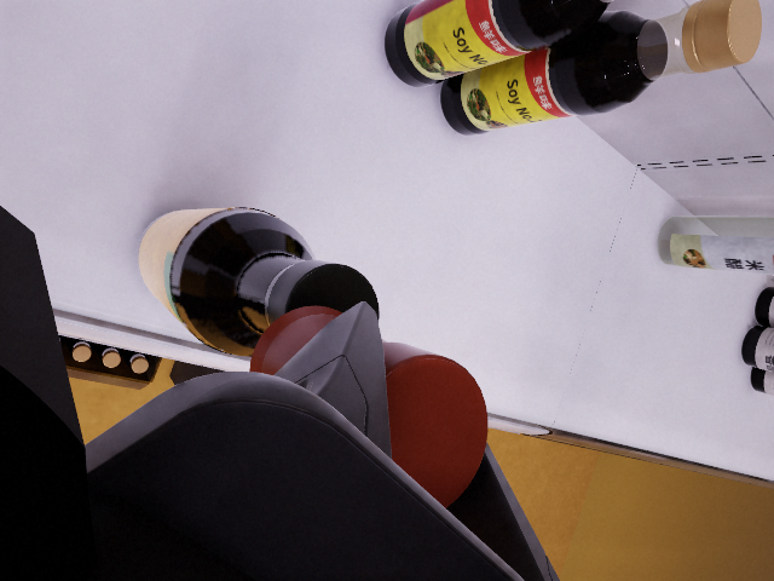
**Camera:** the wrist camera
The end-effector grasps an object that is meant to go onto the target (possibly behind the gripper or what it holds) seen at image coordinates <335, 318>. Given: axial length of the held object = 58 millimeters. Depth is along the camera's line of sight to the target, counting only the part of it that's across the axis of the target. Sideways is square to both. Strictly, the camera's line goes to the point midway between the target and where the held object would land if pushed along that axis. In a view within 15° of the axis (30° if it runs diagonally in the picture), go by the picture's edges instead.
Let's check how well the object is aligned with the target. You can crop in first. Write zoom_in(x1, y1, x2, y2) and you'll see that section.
zoom_in(150, 180, 530, 560)
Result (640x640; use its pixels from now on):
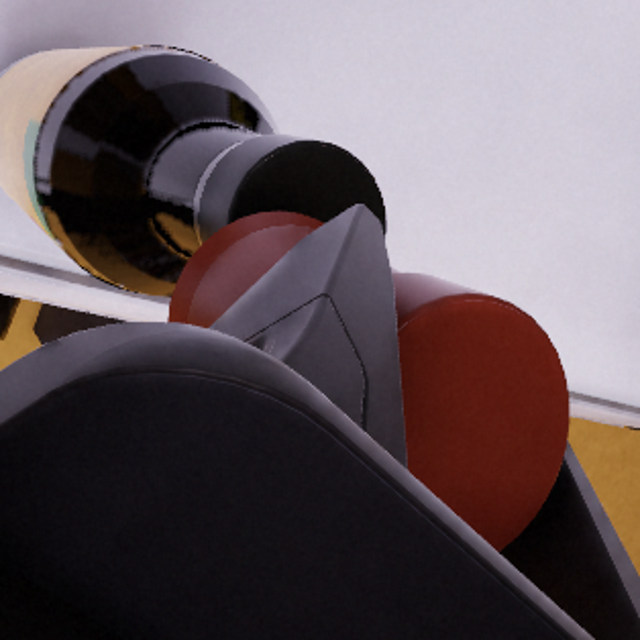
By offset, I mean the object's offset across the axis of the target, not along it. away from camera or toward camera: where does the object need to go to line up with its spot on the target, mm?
away from camera, 1.6 mm
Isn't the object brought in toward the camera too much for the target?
Yes
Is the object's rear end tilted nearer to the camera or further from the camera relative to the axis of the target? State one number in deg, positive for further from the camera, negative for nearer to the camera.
-3
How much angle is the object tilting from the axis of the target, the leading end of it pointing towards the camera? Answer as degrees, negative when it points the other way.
-3
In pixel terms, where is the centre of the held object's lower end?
[277, 322]
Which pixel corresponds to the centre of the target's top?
[311, 231]
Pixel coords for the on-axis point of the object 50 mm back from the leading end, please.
[431, 421]
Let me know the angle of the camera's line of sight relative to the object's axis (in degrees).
26°
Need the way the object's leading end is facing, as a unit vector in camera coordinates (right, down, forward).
[-0.50, -0.10, 0.86]
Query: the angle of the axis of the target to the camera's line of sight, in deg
28°
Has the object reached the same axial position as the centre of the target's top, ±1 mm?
no
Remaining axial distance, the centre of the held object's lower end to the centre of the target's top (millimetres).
8.2 mm
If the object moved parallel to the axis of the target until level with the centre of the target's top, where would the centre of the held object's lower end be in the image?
[258, 309]
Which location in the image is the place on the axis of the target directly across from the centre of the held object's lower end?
[332, 240]
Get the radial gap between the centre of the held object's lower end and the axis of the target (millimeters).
16.9 mm
